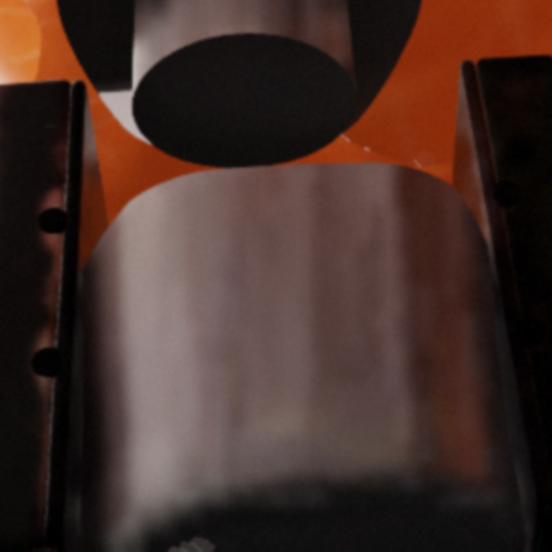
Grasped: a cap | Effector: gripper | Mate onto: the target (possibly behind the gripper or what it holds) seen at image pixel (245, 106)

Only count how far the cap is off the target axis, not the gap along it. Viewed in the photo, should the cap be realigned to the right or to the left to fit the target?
Left
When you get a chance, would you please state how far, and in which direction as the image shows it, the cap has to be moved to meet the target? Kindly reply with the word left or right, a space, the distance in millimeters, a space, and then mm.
left 2.5 mm
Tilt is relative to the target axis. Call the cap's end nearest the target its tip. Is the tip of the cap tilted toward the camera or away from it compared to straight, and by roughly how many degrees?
Toward the camera, 7.9°
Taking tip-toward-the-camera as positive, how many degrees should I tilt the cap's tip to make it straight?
-7.9 degrees
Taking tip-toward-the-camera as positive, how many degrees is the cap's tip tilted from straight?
7.9 degrees
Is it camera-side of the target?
No.
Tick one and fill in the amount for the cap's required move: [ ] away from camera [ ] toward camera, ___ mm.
Toward camera, 2.7 mm
